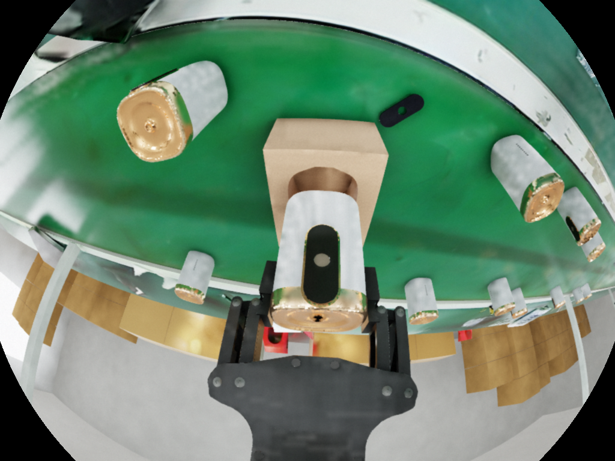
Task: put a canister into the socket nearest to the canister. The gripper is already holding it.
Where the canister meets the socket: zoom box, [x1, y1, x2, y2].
[230, 110, 450, 330]
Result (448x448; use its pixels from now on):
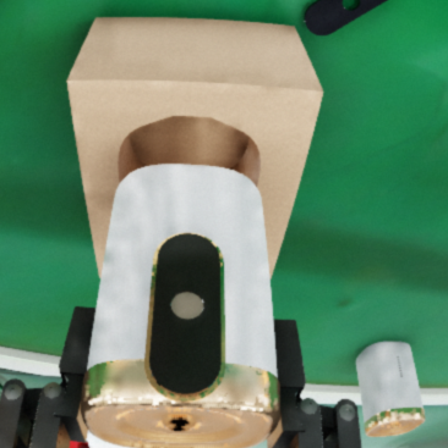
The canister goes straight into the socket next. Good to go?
Yes. It's lined up and straight, so slide it straight in.
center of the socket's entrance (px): (188, 179)
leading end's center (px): (187, 214)
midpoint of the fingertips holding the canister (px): (183, 343)
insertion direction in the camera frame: [0.06, -0.77, 0.64]
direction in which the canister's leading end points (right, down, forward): [0.06, -0.79, 0.61]
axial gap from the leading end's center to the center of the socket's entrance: 0.018 m
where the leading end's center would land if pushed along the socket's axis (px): (188, 179)
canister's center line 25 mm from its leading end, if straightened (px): (185, 274)
